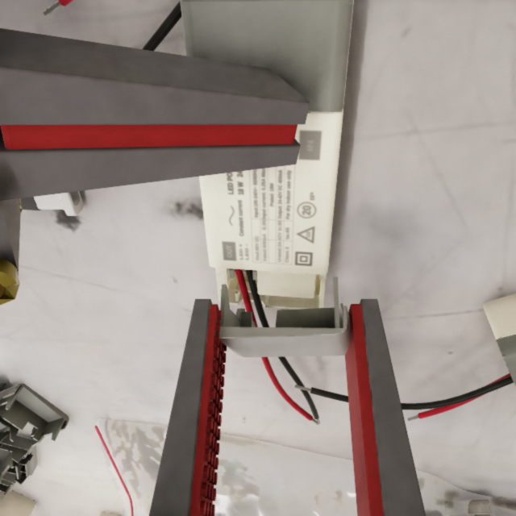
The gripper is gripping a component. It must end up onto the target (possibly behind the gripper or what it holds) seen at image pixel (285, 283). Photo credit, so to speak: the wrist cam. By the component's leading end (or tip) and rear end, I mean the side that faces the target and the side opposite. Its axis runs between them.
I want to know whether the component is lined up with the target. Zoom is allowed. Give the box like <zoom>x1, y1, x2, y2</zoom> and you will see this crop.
<zoom>170, 200, 360, 390</zoom>
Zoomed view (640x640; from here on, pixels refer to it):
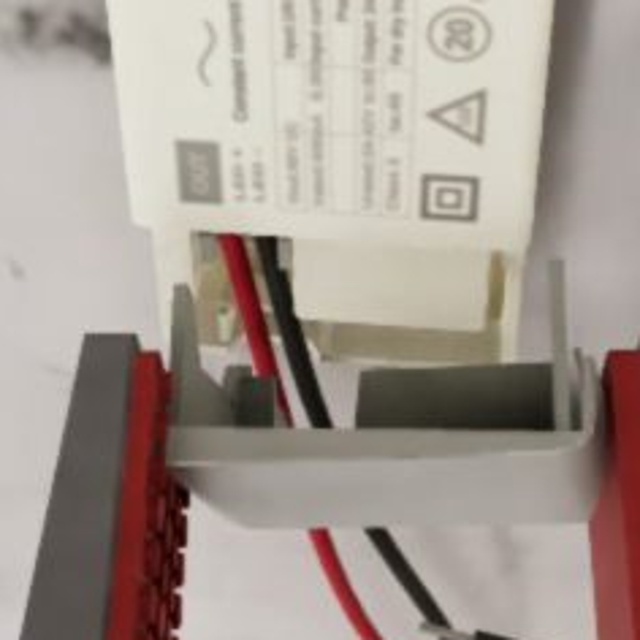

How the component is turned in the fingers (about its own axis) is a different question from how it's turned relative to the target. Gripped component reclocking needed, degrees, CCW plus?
-12°

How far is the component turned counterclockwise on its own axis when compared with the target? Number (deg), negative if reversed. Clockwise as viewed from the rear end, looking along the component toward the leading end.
11

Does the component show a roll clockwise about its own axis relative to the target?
no

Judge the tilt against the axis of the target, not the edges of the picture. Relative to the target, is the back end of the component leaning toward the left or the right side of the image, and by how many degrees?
Toward the right side, 6 degrees

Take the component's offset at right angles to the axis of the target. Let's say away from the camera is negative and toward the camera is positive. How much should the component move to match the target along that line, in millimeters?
-3.4 mm

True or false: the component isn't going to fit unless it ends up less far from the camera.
False

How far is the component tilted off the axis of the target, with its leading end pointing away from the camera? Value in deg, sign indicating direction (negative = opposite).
-27

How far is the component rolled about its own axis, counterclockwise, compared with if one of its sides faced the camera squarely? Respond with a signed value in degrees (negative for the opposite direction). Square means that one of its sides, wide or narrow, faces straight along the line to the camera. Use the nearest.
12
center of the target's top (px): (389, 281)
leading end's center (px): (386, 314)
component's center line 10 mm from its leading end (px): (385, 415)
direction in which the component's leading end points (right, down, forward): [0.04, -0.90, 0.43]
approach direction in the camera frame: [0.13, -0.60, 0.79]
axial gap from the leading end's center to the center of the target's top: 0.0088 m
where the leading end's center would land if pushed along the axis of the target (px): (393, 256)
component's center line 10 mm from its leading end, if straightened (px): (377, 389)
